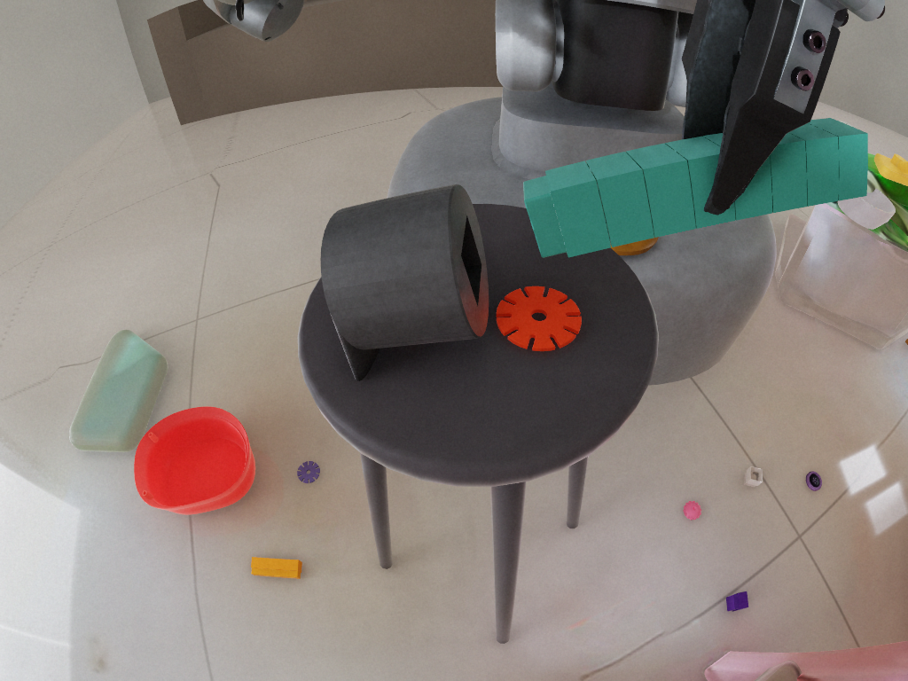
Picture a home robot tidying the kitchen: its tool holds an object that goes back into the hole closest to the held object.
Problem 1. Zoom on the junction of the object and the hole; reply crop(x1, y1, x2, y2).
crop(380, 0, 790, 410)
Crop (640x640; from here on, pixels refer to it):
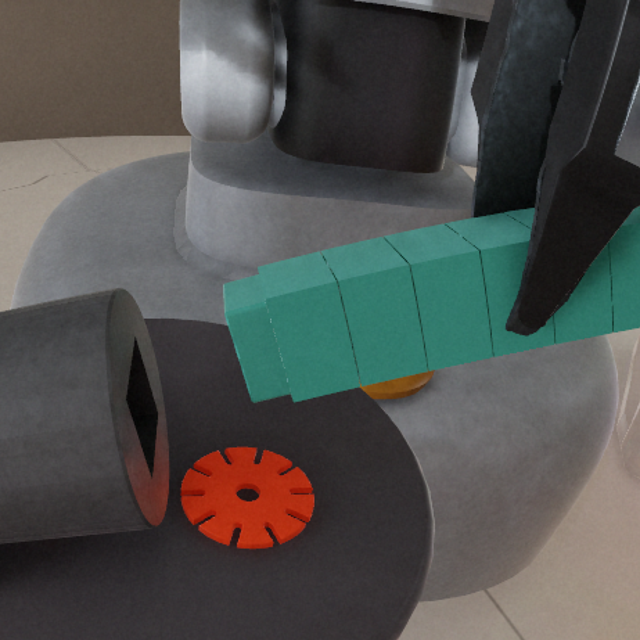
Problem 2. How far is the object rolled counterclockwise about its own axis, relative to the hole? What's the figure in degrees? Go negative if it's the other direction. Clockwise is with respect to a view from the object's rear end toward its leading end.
-11.7
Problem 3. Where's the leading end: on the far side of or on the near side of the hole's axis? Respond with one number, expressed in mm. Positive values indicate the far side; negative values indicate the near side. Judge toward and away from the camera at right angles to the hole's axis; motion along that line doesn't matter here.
-5.3
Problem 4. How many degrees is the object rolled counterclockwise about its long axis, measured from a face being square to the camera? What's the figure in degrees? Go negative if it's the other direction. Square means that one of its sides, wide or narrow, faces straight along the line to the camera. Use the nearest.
21.5
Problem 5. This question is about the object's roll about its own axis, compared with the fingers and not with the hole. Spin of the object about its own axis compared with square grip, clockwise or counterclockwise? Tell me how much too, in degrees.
6.5 degrees clockwise
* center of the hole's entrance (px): [143, 407]
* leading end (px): [237, 341]
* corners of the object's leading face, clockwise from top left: [222, 282], [248, 364], [252, 405], [223, 313]
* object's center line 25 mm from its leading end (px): [363, 310]
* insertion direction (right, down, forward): [-0.96, 0.10, 0.26]
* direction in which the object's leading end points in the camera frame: [-0.93, 0.21, 0.31]
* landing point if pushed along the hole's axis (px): [130, 357]
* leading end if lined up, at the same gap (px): [246, 393]
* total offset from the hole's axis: 11.6 mm
